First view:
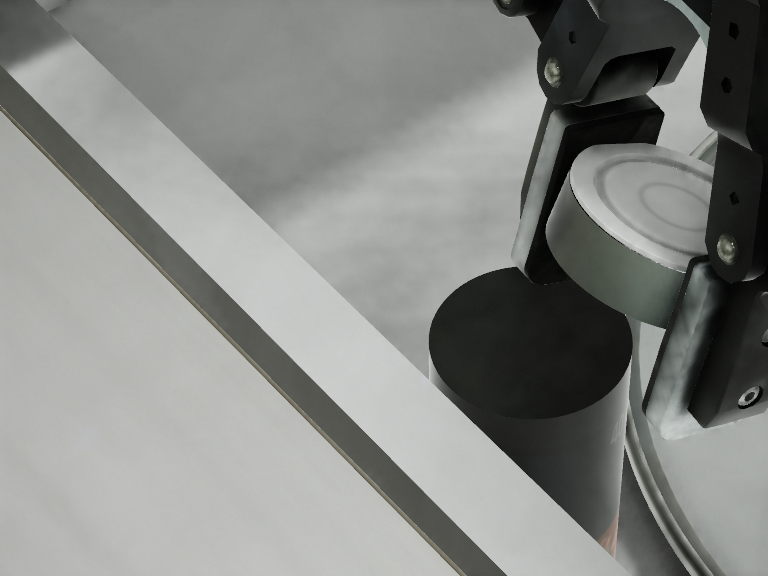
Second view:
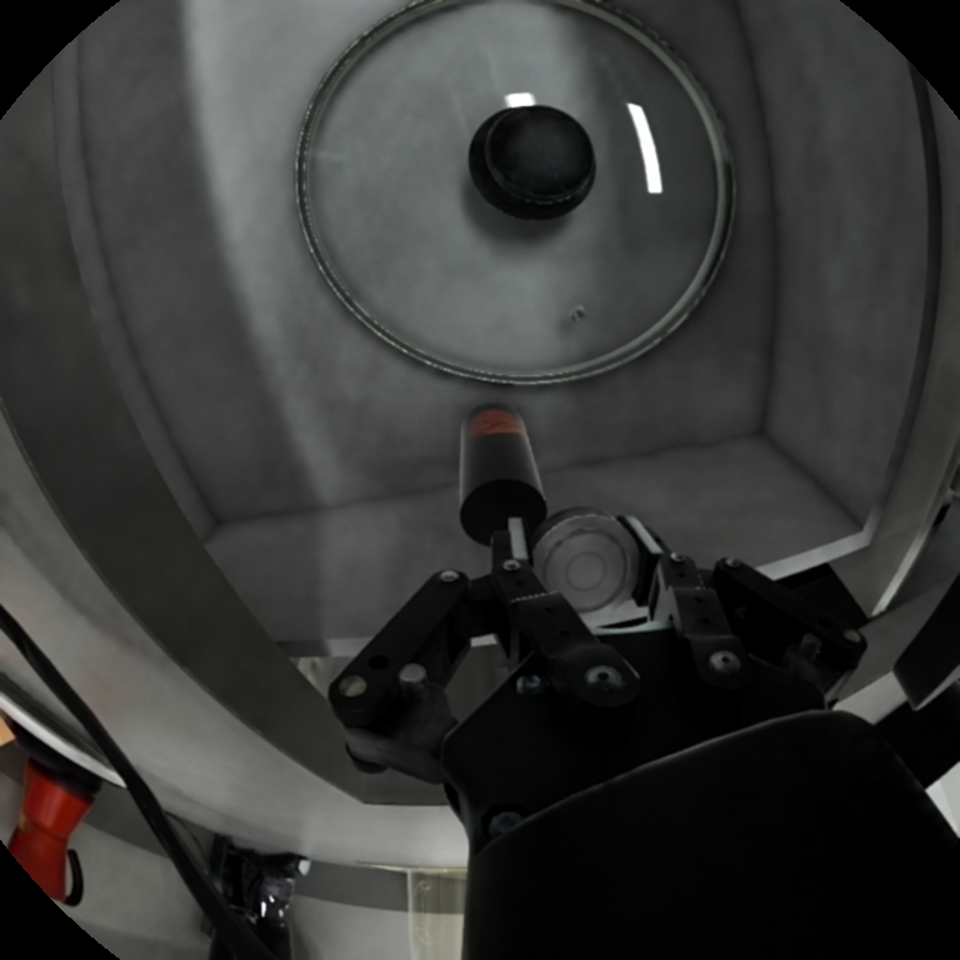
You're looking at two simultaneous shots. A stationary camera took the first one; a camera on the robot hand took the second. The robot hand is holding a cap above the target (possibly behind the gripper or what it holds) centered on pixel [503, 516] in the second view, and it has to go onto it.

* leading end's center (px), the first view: x=651, y=264
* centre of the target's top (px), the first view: x=530, y=340
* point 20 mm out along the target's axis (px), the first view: x=532, y=271
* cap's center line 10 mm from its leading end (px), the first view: x=672, y=219
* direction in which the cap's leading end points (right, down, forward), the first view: [-0.31, 0.79, 0.53]
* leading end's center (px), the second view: x=578, y=559
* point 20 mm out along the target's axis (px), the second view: x=507, y=545
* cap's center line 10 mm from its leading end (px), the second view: x=584, y=569
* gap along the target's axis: 40 mm
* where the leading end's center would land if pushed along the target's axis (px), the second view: x=559, y=497
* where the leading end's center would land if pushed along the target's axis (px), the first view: x=638, y=406
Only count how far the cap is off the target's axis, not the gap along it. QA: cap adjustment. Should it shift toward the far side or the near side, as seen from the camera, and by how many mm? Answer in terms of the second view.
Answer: Far side, 4 mm
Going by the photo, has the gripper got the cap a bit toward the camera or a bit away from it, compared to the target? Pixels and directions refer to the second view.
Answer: A bit toward the camera, 4 mm.
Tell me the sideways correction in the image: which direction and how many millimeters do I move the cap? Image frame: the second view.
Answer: Left, 26 mm
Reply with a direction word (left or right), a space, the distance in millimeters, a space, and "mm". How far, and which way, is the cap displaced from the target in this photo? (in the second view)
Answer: right 26 mm
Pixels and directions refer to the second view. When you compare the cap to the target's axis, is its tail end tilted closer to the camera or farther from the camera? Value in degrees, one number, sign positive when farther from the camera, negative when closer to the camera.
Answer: -23
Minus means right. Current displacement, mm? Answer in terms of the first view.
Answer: -22 mm
